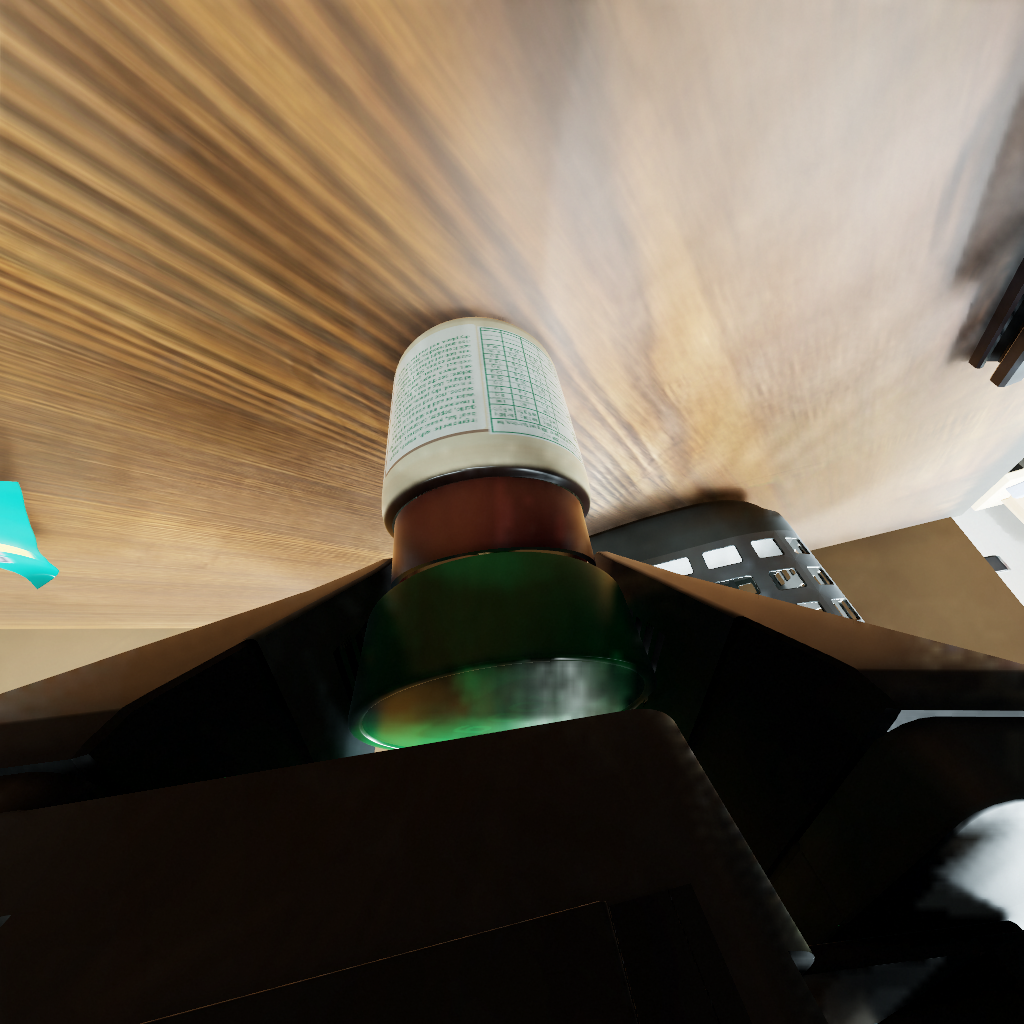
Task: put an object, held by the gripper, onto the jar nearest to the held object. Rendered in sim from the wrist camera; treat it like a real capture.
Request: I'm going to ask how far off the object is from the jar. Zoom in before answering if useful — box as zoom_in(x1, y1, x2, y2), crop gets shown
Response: zoom_in(210, 360, 690, 840)
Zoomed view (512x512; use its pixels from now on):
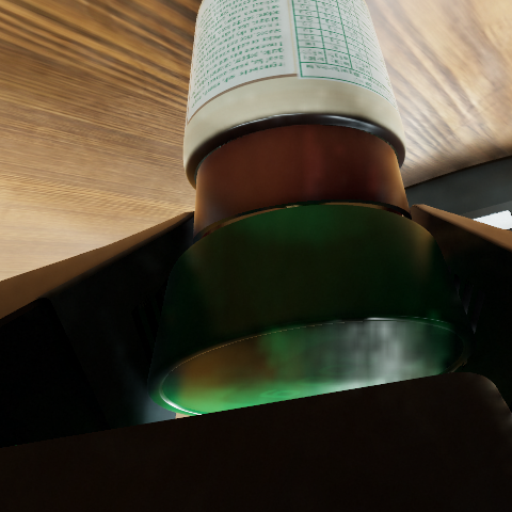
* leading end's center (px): (310, 288)
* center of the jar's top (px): (305, 239)
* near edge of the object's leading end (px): (302, 205)
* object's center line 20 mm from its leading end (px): (319, 379)
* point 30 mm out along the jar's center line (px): (318, 363)
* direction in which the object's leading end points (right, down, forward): [-0.12, -0.68, 0.72]
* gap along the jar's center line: 1.34 cm
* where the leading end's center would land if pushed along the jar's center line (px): (305, 237)
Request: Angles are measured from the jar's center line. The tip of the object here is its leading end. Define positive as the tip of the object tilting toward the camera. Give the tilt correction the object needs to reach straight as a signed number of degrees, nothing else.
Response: 19
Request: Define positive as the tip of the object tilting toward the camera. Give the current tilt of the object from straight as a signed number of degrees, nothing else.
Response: -19
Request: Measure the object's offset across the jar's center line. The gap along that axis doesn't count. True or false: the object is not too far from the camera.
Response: True
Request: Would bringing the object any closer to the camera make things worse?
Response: Yes
